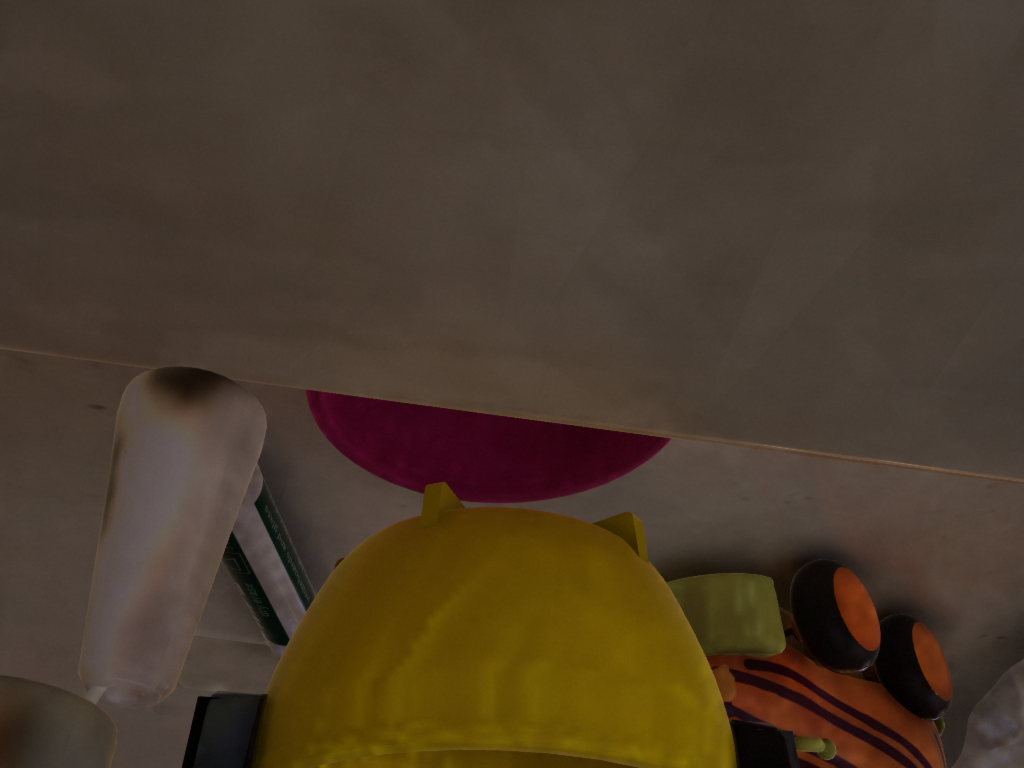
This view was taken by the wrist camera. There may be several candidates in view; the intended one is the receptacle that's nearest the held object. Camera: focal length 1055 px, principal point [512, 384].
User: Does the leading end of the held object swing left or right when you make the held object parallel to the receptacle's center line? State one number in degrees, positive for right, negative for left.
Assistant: -1
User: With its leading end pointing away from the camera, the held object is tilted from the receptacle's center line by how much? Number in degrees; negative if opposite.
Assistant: -1
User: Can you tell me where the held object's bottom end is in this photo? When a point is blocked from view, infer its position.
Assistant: [499, 561]
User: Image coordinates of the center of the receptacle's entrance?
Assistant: [499, 404]
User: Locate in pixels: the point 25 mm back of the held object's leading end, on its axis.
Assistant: [493, 744]
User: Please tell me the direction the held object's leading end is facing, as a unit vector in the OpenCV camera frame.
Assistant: [0.02, -0.80, 0.60]
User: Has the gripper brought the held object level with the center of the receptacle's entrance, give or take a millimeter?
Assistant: no
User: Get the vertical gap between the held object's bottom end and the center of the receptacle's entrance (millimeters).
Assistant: 27 mm
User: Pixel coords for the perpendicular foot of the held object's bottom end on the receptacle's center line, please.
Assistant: [499, 562]
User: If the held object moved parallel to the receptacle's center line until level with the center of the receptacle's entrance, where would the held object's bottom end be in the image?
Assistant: [499, 403]
